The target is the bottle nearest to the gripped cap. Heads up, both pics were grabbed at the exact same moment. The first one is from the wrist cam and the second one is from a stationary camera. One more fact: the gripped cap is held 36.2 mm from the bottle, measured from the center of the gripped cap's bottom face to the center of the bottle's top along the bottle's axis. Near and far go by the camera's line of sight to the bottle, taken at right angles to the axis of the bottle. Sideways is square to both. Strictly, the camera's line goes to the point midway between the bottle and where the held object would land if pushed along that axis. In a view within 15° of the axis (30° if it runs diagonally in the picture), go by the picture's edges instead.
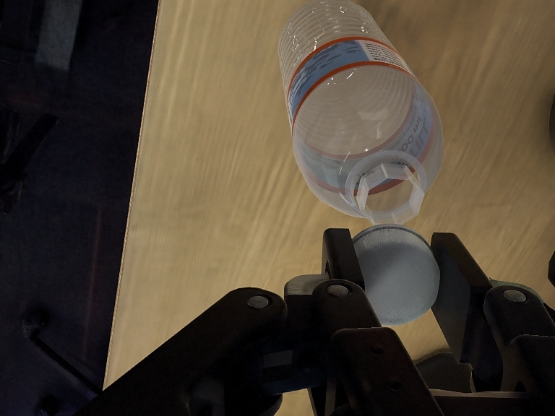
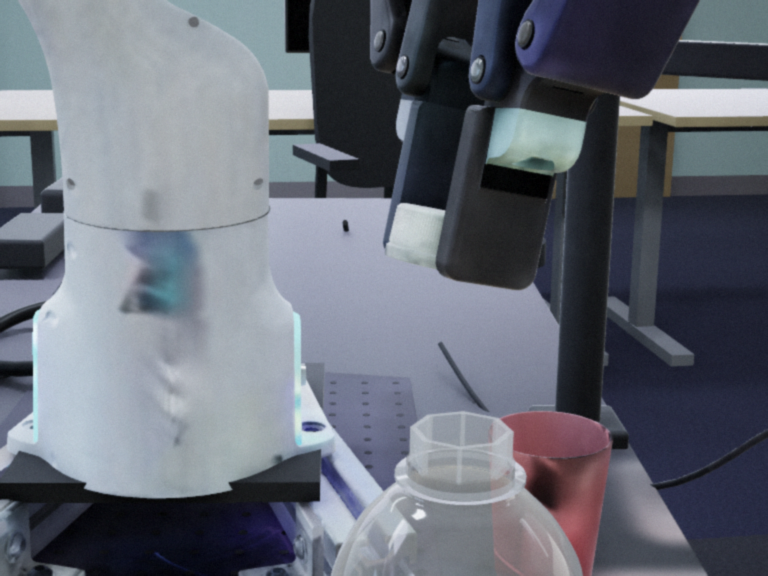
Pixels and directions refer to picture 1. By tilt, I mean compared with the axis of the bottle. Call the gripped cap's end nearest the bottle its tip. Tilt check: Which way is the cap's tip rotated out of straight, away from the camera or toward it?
The tip is rotated 14° away from the camera.
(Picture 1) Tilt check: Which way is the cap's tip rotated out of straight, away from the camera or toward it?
The tip is rotated 14° away from the camera.
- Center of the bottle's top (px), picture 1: (392, 202)
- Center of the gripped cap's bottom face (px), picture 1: (386, 267)
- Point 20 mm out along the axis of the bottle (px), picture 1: (405, 234)
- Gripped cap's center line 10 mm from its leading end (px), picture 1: (392, 282)
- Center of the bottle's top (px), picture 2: (461, 429)
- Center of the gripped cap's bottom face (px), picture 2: (445, 267)
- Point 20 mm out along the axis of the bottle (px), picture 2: (464, 346)
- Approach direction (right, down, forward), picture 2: [-0.01, 0.97, 0.26]
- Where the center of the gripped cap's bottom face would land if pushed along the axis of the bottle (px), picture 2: (441, 415)
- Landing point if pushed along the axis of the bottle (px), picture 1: (364, 203)
